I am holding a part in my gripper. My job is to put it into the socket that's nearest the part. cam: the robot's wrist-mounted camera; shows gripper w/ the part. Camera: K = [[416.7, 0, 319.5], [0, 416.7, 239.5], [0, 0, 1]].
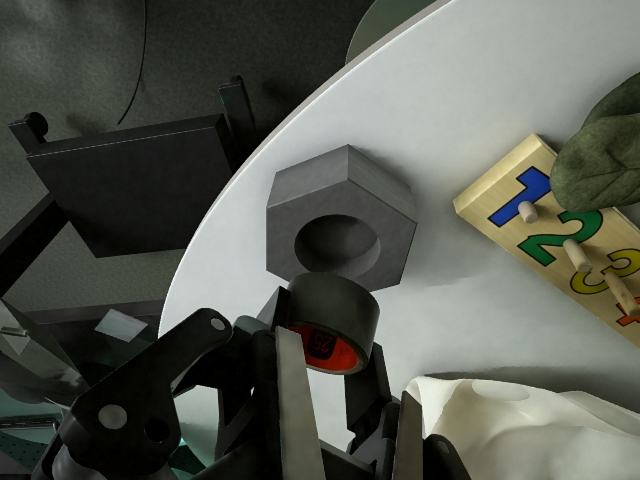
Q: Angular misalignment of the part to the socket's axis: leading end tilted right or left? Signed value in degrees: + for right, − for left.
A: 13.1
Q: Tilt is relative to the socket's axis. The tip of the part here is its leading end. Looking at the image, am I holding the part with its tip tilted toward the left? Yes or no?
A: No
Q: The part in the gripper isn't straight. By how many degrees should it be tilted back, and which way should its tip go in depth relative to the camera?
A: 9.3°, tip away from the camera
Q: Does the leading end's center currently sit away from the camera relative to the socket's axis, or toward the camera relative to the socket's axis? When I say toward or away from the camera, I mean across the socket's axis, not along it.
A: Away
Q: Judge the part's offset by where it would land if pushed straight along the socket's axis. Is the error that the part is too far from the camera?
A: Yes
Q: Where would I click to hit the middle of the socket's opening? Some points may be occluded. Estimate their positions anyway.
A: (337, 248)
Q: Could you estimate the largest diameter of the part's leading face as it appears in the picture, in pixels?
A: 96
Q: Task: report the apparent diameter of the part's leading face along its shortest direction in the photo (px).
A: 51
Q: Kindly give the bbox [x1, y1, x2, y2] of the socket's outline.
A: [294, 214, 380, 279]
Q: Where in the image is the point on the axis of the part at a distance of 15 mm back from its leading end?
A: (323, 328)
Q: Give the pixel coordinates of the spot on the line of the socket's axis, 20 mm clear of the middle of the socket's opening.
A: (335, 274)
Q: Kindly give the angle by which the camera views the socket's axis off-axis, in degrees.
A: 40.8
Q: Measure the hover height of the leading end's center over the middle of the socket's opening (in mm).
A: 35.9
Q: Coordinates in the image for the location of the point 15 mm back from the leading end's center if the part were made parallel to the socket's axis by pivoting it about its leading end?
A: (331, 326)
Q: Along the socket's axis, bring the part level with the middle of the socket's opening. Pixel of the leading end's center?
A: (335, 252)
